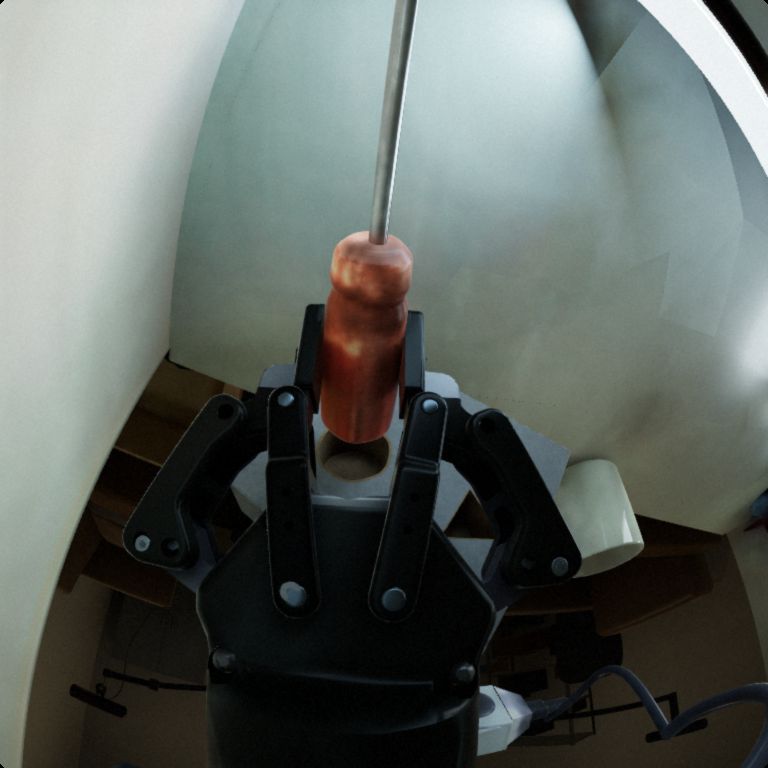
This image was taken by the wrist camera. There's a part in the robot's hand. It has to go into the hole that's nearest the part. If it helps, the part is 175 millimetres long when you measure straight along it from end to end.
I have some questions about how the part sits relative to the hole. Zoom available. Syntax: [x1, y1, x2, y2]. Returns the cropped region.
[150, 130, 600, 580]
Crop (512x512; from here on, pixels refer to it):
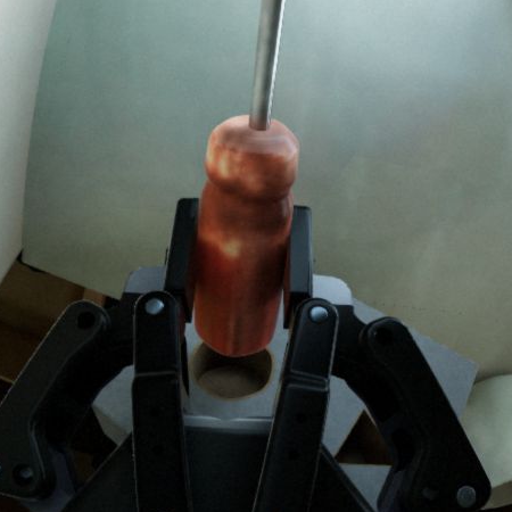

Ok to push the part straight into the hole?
Yes. It's lined up and straight, so guide it straight in.

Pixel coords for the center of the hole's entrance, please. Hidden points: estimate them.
(232, 364)

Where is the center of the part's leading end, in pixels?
(235, 328)

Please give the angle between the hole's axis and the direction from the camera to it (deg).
36

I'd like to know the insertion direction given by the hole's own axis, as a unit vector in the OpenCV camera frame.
[-0.10, 0.72, 0.69]

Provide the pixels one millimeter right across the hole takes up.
2.2

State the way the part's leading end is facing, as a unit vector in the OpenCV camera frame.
[-0.11, 0.70, 0.70]

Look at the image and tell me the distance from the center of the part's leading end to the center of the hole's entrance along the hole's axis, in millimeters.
24.2

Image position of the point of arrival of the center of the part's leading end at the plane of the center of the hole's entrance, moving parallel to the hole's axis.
(232, 363)
